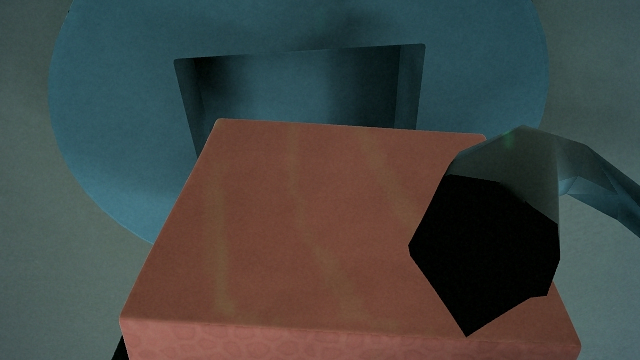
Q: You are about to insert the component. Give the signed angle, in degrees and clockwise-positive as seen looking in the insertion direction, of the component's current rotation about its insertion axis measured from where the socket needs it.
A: +3°
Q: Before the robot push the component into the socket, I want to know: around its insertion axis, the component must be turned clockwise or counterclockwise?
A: Counterclockwise
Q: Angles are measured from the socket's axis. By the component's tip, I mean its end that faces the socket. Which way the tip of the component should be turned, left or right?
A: It should be turned to the left.
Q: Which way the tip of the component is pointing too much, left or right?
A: It points too much to the right.
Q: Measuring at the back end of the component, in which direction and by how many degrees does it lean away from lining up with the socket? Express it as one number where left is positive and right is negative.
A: +7°
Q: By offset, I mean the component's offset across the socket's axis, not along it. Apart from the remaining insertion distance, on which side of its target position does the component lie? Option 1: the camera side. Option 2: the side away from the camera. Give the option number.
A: 2
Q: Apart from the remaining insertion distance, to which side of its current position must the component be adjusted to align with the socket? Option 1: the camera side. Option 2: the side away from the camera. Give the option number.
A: 1
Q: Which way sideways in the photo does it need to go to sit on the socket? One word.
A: left
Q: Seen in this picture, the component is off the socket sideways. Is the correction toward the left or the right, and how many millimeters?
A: Toward the left, 7.0 mm
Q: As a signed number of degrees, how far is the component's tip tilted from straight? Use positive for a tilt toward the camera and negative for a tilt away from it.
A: -15°
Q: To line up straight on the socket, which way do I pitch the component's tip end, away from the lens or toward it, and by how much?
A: Toward the lens, 15°
